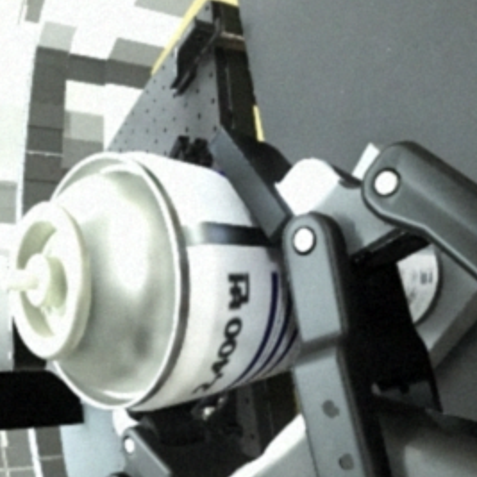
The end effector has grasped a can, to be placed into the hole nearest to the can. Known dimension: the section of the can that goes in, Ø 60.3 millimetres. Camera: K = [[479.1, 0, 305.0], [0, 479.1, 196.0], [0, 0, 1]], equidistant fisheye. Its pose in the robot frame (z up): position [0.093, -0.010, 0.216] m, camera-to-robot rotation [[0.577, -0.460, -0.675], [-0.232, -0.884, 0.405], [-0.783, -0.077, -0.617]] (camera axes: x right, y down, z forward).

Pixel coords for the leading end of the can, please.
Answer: x=383, y=273

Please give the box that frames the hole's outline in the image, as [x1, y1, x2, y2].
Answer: [355, 215, 443, 331]

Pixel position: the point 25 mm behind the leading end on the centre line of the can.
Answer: x=363, y=274

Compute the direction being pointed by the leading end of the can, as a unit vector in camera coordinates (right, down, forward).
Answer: [0.52, 0.12, 0.85]

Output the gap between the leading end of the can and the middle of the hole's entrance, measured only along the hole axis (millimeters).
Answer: 10.4

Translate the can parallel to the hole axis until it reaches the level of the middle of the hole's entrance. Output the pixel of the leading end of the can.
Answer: x=396, y=272

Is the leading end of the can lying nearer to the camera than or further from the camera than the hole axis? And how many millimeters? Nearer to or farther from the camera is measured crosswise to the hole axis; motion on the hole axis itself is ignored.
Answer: 0.5 mm nearer

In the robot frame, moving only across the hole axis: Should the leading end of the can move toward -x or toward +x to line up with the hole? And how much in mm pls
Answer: 0.6 mm -x

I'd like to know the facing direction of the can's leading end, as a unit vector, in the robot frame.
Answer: [-0.33, 0.11, -0.94]

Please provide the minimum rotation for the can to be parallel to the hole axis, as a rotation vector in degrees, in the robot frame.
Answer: [-7, -19, 0]

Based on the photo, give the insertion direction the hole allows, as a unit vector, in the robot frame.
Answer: [0.00, 0.00, -1.00]

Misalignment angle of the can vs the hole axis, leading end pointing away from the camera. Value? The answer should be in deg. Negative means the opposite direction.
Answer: +20.5
